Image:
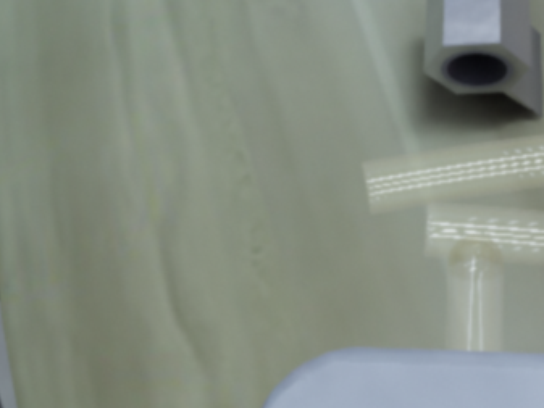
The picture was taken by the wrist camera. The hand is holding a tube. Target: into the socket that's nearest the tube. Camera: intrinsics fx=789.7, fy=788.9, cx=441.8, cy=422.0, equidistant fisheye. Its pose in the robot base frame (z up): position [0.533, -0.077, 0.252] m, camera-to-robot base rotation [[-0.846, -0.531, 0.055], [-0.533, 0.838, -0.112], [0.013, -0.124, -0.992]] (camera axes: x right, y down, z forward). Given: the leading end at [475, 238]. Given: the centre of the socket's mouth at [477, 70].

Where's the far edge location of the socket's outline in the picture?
[476, 85]

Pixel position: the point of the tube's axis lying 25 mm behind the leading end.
[475, 332]

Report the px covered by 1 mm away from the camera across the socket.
2.0

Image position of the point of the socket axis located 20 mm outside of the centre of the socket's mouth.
[476, 133]

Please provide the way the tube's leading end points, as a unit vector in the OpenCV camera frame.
[0.02, -0.97, 0.22]

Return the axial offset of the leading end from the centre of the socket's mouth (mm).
48.3 mm

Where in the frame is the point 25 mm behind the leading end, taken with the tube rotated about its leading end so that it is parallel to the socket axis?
[474, 335]

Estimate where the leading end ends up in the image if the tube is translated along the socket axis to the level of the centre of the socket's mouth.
[478, 74]

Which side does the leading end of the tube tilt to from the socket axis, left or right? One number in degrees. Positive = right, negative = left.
-0.5

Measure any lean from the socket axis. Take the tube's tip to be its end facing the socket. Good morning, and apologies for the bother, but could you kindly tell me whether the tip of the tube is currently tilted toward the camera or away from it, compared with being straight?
Away

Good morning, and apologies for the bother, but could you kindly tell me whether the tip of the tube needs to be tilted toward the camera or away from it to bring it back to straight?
Toward

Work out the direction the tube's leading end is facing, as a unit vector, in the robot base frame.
[0.51, -0.85, -0.10]

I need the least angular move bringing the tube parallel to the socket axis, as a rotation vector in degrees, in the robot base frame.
[-5, -3, 0]

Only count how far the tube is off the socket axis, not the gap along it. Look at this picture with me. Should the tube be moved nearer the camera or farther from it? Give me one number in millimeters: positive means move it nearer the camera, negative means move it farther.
+2.2 mm

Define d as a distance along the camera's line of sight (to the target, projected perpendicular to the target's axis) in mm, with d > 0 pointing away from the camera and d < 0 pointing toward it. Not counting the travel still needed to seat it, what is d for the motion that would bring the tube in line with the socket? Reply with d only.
-2.2

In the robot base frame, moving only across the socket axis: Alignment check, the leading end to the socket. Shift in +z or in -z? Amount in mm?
+z, 2.2 mm

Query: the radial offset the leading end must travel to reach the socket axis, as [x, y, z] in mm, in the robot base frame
[0.3, 0.2, 2.2]
